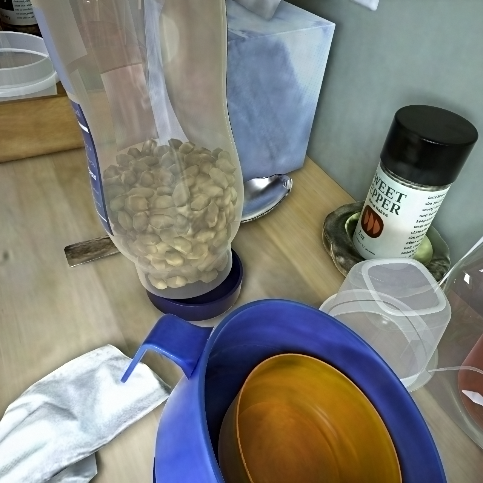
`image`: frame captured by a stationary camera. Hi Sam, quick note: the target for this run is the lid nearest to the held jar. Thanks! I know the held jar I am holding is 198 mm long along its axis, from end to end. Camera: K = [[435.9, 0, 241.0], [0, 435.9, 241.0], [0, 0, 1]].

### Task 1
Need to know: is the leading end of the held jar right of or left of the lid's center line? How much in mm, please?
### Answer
5.9 mm left

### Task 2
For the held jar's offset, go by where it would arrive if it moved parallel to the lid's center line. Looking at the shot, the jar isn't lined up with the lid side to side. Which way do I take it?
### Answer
Right

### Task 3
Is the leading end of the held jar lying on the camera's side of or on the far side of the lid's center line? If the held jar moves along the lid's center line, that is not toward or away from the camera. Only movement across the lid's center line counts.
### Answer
camera's side

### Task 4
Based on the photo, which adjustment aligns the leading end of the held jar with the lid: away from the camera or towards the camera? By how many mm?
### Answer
5.2 mm away

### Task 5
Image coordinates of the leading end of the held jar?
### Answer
(185, 265)

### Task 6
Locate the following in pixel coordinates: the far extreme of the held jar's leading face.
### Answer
(187, 236)

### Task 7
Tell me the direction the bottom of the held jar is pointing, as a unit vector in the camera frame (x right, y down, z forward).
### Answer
[0.06, 0.78, 0.62]

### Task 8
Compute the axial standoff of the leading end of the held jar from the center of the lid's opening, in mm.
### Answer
7.6

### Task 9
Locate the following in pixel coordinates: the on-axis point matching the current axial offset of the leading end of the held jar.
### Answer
(194, 259)

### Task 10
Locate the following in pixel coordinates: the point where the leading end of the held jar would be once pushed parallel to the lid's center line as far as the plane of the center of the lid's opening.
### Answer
(185, 273)

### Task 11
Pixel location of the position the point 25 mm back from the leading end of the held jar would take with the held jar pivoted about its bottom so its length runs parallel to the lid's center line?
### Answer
(186, 237)

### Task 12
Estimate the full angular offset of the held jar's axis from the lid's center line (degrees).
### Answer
11
